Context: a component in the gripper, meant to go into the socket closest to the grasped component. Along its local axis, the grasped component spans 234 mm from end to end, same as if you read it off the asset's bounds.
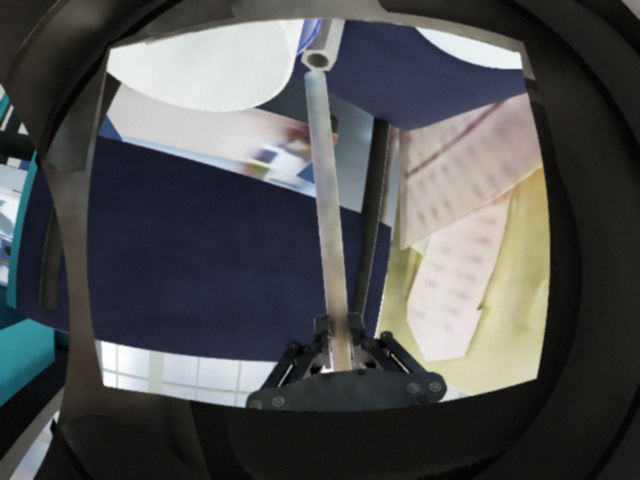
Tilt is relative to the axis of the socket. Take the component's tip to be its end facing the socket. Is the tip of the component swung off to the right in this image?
No.

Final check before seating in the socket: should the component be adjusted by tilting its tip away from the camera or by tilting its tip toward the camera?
It should be adjusted by tilting its tip 11° away from the camera.

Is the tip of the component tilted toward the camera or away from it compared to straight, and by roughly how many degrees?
Toward the camera, 11°

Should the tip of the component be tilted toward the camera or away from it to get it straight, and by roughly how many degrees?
Away from the camera, 11°
